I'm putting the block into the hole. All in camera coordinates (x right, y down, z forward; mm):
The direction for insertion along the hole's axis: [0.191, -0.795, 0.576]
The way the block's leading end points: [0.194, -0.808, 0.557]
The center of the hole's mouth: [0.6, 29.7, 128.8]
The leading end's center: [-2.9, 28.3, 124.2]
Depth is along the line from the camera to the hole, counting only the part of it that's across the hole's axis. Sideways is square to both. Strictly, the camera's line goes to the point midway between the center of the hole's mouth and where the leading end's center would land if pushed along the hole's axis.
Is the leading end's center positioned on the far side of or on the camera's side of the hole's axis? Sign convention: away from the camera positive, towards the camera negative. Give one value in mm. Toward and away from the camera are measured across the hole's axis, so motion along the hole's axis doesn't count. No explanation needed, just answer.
-4.2

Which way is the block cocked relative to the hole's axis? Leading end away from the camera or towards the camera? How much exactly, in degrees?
towards, 1°

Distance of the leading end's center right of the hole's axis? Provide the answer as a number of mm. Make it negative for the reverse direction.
-3.6
